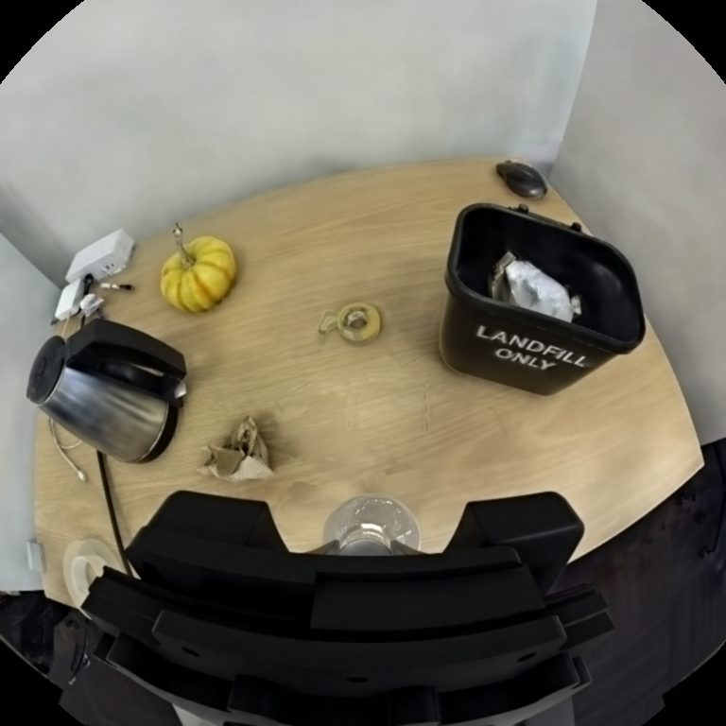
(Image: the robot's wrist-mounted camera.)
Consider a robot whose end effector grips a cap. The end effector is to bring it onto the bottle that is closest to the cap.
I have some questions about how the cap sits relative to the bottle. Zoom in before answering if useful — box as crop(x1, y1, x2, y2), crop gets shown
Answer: crop(330, 490, 450, 610)
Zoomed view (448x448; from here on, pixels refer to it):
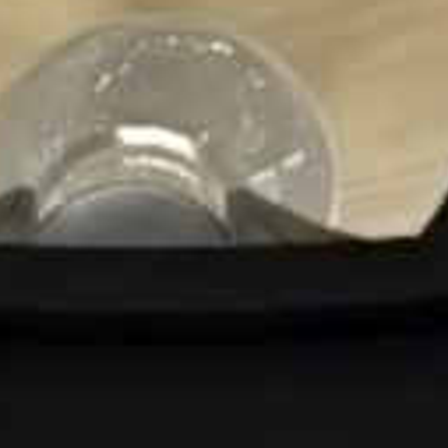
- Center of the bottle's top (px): (131, 244)
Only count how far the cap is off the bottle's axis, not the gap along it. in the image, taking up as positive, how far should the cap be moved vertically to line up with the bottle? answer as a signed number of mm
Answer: +5.2 mm
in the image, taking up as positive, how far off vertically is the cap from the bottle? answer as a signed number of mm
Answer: -5.2 mm
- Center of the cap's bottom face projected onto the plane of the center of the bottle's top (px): (131, 281)
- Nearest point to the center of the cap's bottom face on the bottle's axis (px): (130, 247)
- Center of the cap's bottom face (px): (130, 285)
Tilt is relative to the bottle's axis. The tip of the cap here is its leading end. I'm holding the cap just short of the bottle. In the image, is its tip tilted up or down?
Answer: Down
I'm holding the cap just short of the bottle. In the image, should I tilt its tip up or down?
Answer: Up
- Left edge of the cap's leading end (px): (18, 282)
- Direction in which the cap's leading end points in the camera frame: [0.01, 0.53, 0.85]
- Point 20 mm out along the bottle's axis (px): (118, 275)
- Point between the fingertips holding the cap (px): (122, 213)
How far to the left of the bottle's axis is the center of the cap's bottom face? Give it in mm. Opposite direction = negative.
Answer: 0.0
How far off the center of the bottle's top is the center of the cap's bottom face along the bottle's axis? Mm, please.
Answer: Unclear from nearly end-on: about 0 to 11 mm. A side view would settle it.
